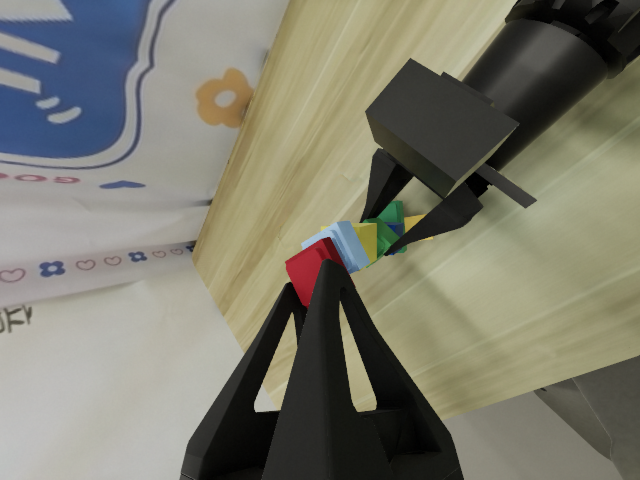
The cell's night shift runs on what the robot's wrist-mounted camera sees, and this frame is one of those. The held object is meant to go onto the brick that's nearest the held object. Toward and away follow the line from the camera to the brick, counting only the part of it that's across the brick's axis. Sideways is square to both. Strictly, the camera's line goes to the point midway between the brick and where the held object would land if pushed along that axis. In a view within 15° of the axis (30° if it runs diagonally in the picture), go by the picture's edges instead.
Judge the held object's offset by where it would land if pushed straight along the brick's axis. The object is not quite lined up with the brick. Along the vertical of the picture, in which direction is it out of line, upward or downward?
Downward
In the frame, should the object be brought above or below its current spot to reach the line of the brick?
Above
